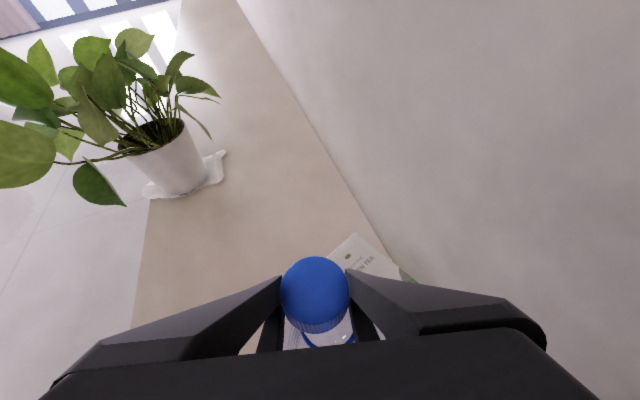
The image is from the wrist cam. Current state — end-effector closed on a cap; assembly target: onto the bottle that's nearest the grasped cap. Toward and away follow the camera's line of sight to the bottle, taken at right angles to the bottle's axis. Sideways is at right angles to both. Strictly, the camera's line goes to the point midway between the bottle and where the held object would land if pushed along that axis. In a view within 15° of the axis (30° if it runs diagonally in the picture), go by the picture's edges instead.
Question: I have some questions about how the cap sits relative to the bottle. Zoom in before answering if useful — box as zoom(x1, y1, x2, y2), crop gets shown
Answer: zoom(250, 240, 380, 370)
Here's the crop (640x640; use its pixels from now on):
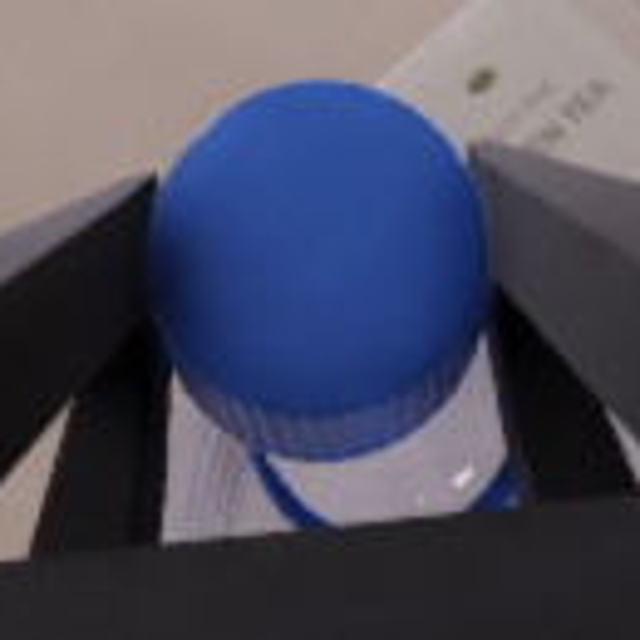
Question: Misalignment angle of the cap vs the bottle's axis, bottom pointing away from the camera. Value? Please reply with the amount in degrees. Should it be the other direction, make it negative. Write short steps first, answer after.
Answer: If it were straight, the cap would be seen about 21° from end-on
It's seen about 19° from end-on
Its rear end leans 21 - 19 = 2° nearer to the camera, so its bottom points further from the camera
=> 2
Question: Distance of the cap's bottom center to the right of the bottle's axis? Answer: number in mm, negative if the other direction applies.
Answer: -2.1
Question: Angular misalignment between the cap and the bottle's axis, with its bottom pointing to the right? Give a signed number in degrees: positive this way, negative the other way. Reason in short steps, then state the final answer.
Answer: Bottom at (322, 283)
10 mm back along its center line: (316, 242)
If it were straight, that would be at (305, 241)
The difference has a component of 9.9 px to the right
At about 11.99 px/mm, that's 9.9 / 11.99 = 0.8 mm
Its rear end leans asin(0.8 / 10) = 5° that way, so its bottom points to the left
=> -5
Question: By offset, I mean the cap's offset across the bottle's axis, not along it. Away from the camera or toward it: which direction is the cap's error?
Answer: Away from the camera.
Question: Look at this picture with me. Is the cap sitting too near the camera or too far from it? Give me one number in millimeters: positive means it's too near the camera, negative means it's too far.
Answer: -5.4 mm
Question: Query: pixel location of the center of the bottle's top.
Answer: (374, 354)
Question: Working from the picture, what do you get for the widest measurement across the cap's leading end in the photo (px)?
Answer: 336
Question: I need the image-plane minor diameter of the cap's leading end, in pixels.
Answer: 324
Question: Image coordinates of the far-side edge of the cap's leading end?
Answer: (268, 141)
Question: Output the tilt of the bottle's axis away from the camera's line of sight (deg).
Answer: 17
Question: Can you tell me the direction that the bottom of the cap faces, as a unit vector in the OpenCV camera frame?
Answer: [0.04, 0.64, 0.77]
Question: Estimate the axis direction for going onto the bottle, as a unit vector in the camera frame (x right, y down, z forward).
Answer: [0.13, 0.64, 0.76]
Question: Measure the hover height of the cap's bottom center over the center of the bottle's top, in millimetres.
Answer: 7.0
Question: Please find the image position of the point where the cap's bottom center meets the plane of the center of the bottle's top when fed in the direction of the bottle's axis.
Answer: (333, 308)
